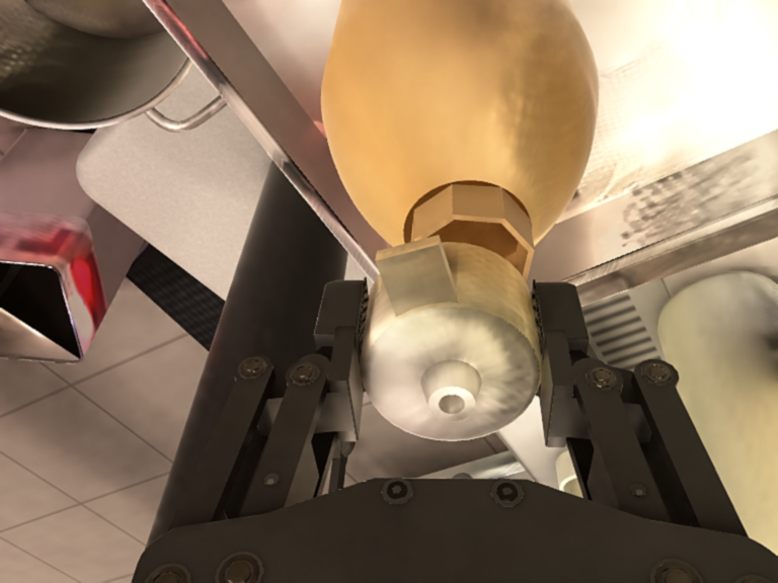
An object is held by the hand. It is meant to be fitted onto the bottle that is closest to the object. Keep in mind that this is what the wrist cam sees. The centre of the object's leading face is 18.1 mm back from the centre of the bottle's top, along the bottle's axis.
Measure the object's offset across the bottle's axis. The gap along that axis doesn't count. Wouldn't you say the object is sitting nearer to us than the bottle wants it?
Yes
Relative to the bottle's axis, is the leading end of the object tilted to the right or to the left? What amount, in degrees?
1° left
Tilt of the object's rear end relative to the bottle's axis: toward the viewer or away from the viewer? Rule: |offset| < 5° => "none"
toward
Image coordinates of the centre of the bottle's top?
[470, 264]
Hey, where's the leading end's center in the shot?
[448, 310]
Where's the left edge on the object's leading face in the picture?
[367, 313]
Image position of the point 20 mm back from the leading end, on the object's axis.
[451, 368]
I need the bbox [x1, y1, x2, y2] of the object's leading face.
[367, 239, 531, 372]
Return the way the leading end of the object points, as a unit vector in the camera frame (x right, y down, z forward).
[0.05, -0.57, 0.82]
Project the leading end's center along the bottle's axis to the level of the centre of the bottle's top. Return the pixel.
[448, 259]
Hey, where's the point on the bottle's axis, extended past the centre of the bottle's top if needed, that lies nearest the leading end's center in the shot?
[472, 316]
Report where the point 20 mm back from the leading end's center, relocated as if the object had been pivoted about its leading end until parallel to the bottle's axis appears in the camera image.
[449, 377]
